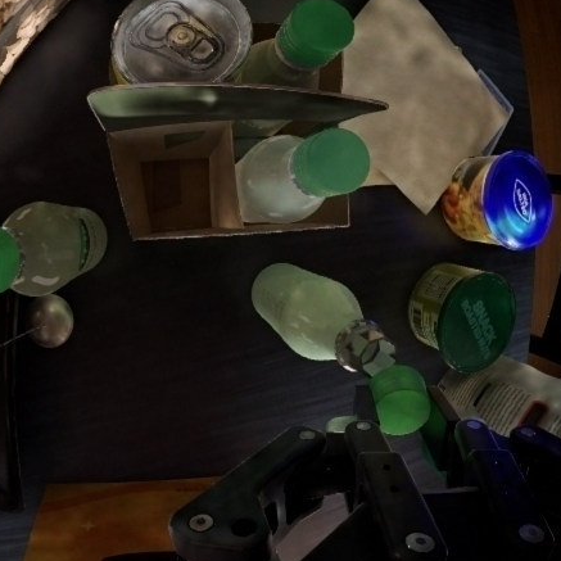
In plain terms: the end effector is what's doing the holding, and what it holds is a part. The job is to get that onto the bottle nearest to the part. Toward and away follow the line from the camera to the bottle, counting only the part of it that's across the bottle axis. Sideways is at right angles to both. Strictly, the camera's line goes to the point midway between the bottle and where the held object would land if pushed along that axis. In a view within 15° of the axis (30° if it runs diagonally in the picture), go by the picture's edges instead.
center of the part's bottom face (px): (395, 387)
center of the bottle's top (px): (379, 358)
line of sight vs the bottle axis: 36°
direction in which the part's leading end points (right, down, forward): [-0.03, -0.53, 0.85]
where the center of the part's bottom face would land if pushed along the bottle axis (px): (389, 382)
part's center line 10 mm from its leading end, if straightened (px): (407, 396)
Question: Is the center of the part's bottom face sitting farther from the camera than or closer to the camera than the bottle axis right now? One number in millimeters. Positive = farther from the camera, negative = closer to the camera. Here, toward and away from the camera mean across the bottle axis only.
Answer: 12.5
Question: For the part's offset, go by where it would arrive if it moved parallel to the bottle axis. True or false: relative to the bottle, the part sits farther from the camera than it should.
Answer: True
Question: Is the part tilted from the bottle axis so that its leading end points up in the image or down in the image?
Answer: up
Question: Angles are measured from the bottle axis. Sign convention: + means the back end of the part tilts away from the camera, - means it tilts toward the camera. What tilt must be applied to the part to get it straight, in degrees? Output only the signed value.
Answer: +10
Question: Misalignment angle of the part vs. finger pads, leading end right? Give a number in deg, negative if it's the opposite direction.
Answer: -1
